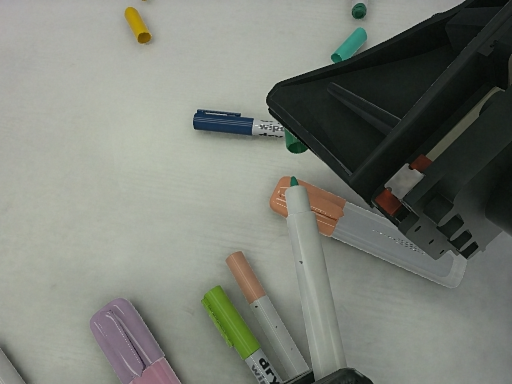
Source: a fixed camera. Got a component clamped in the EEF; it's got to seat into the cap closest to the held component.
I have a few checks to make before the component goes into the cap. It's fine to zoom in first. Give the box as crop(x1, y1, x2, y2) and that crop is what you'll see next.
crop(230, 90, 410, 270)
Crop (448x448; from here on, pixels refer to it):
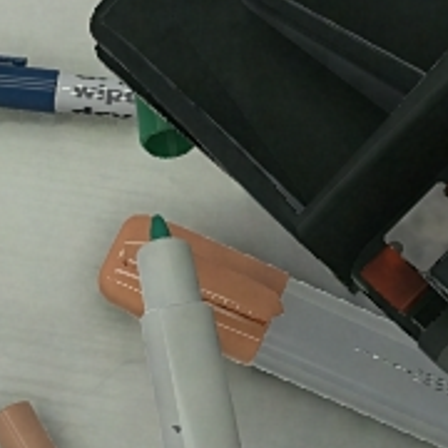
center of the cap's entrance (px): x=170, y=143
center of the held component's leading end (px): x=156, y=214
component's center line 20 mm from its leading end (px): x=177, y=324

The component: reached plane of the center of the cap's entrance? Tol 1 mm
no
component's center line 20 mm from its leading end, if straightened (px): x=168, y=324
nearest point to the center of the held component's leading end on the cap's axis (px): x=182, y=235
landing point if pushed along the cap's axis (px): x=145, y=118

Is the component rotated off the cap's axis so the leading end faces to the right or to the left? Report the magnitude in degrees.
4.1° left

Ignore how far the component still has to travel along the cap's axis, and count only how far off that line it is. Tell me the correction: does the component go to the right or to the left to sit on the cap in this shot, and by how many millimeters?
To the right, 4.1 millimeters

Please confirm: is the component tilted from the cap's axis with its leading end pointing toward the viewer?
yes

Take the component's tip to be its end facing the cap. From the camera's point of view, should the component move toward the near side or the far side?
Toward the far side.

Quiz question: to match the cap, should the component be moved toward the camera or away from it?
Away from it
